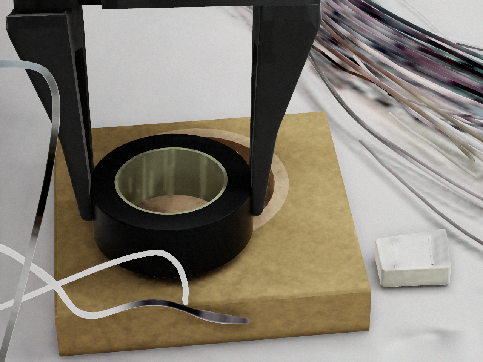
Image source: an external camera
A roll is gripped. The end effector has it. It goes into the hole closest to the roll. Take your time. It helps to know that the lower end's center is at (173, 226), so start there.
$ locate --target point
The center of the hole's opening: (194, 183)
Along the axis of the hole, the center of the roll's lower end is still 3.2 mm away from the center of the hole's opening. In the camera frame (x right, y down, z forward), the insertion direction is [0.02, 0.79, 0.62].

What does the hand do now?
Shift the roll 8 mm right and 28 mm to the far side. Then push it straight in.
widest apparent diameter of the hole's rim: 160 px
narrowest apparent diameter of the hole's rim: 99 px
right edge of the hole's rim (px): (274, 179)
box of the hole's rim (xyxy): [114, 136, 274, 235]
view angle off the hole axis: 52.0°
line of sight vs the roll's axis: 51.5°
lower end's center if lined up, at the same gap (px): (194, 177)
